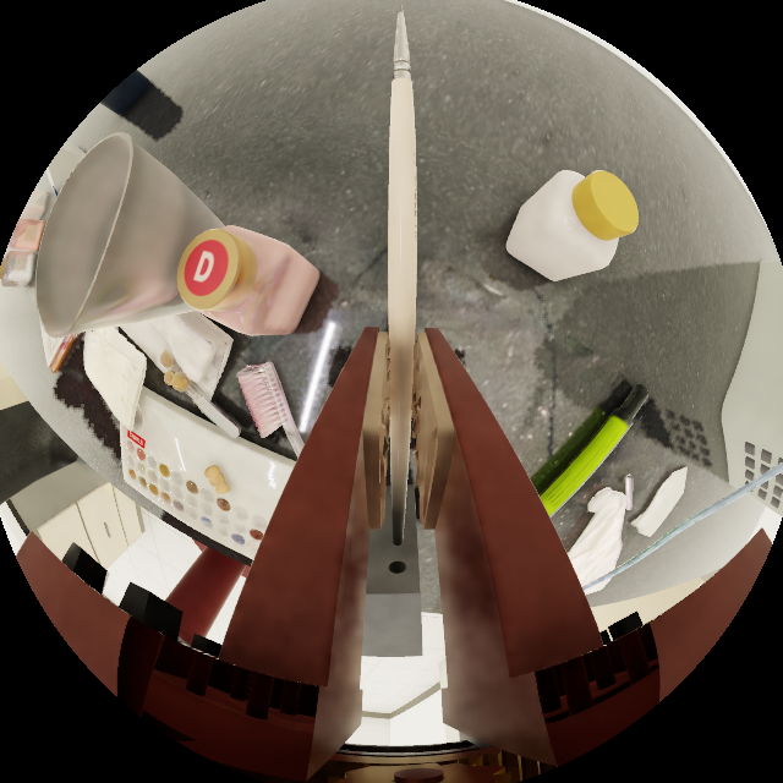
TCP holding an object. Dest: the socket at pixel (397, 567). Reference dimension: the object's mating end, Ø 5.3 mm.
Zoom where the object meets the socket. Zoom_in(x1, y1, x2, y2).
zoom_in(370, 470, 500, 600)
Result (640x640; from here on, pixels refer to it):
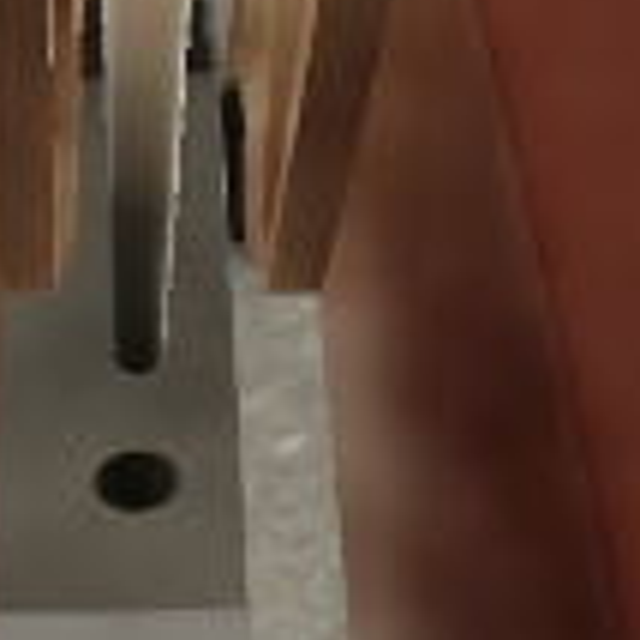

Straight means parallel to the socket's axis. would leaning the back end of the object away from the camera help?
yes

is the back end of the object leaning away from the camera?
no
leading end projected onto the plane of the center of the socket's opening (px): [141, 402]
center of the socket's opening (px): [136, 480]

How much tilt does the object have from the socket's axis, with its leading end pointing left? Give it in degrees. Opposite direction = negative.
4

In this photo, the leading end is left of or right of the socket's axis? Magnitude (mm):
right, 1.0 mm

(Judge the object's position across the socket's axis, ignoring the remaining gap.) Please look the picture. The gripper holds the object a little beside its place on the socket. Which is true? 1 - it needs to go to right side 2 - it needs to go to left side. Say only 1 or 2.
2
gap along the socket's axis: 4.7 mm
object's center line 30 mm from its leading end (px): [144, 115]
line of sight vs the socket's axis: 43°
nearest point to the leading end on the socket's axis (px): [132, 440]
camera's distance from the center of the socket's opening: 11.6 cm

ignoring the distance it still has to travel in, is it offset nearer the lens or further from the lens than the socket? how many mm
further from the lens, 9.2 mm

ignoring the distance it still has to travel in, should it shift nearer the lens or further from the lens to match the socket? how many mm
nearer the lens, 9.2 mm
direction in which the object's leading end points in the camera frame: [0.00, 0.91, 0.42]
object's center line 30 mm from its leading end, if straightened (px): [107, 55]
